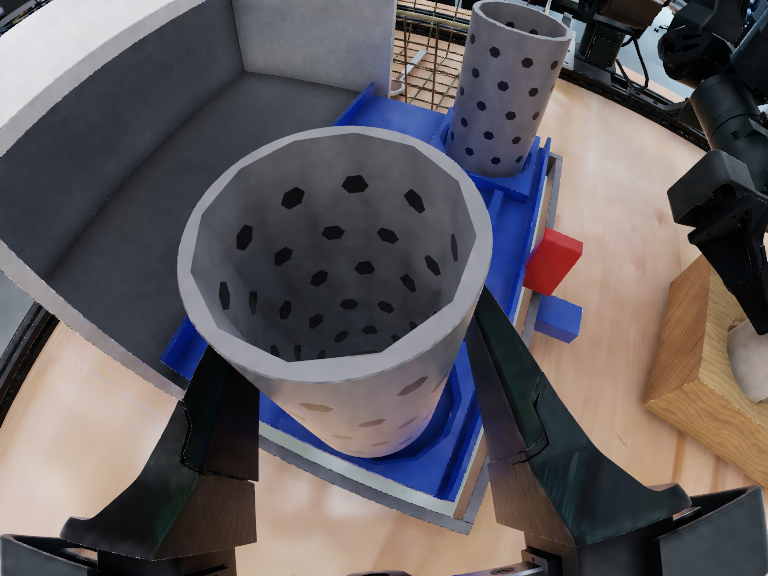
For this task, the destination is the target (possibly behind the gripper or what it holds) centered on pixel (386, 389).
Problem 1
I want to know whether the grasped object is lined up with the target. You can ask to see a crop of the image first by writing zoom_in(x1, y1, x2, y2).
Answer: zoom_in(150, 100, 600, 550)
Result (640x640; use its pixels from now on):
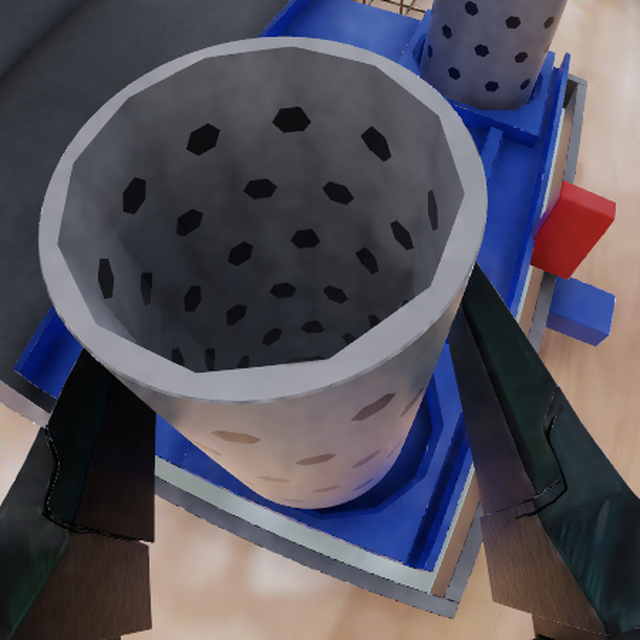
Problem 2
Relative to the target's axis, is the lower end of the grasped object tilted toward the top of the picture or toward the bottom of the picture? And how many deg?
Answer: Down, 1°
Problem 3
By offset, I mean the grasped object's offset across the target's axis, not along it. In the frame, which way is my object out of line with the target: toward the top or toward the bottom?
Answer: bottom
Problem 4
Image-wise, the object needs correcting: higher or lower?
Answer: Higher
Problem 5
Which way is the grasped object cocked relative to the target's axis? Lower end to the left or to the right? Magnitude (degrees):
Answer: Right, 4°
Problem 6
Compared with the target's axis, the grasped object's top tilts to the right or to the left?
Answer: Left
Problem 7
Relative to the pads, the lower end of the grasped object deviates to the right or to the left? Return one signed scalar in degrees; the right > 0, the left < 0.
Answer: 0
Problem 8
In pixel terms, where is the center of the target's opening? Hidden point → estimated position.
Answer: (336, 412)
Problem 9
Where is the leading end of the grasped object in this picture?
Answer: (310, 412)
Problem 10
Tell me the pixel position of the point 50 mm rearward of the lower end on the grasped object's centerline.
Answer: (294, 350)
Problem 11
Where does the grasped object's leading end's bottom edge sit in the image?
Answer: (309, 508)
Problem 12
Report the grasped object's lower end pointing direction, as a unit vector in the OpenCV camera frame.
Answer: [0.03, 0.51, 0.86]
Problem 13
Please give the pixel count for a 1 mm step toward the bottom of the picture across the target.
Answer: 3.1
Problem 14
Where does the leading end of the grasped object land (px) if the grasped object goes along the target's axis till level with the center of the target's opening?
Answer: (310, 418)
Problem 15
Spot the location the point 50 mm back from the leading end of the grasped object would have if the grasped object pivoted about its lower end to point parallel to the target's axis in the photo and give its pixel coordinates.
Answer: (312, 352)
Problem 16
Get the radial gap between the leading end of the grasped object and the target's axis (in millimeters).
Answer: 8.4 mm
